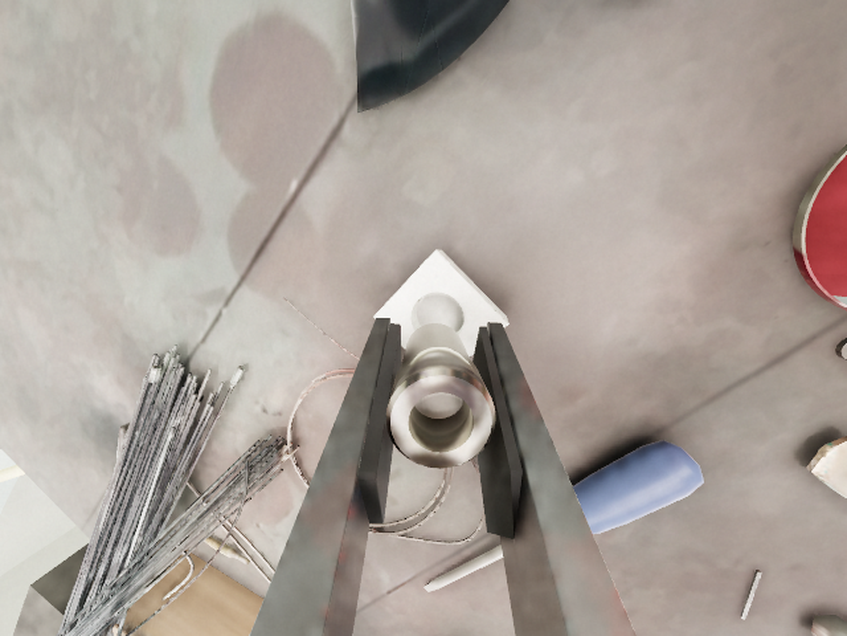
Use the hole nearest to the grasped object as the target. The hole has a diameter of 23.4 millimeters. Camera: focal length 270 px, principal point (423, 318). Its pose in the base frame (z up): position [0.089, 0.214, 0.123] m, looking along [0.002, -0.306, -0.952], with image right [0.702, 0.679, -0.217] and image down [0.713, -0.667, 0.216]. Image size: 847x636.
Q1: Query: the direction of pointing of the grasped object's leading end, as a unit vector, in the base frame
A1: [-0.13, -0.17, -0.98]

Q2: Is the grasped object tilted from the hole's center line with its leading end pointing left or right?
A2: Left

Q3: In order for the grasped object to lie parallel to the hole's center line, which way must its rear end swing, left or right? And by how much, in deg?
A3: 12.2 degrees left

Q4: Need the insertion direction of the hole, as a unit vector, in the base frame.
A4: [0.00, 0.00, -1.00]

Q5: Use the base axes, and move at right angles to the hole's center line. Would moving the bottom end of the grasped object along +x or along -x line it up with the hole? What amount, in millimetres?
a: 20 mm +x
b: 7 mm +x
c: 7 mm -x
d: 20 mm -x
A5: c

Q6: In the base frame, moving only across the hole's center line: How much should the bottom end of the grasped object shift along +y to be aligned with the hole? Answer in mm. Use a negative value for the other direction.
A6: 2

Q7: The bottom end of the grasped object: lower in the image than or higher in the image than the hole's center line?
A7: Lower

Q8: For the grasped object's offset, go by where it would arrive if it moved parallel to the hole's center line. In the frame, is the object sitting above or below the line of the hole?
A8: Below

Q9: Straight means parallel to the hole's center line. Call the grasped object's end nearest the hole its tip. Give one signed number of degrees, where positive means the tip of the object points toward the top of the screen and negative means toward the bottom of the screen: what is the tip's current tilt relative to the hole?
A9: -1.9

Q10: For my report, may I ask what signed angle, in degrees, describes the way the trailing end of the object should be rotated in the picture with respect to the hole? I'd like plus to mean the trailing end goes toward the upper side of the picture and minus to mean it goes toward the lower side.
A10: -1.9°

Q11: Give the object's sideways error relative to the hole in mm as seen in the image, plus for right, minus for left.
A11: +3 mm

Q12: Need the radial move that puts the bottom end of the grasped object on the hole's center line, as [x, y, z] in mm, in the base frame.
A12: [-6.8, 2.3, 0.0]
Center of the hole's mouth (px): (437, 318)
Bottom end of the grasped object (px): (434, 351)
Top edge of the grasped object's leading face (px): (435, 323)
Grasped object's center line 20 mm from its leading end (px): (437, 373)
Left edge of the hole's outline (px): (410, 317)
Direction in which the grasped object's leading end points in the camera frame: [0.01, -0.19, 0.98]
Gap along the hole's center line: 23 mm
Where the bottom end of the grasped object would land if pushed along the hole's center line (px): (444, 333)
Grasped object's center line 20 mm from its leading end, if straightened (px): (422, 374)
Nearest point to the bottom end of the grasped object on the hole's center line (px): (425, 333)
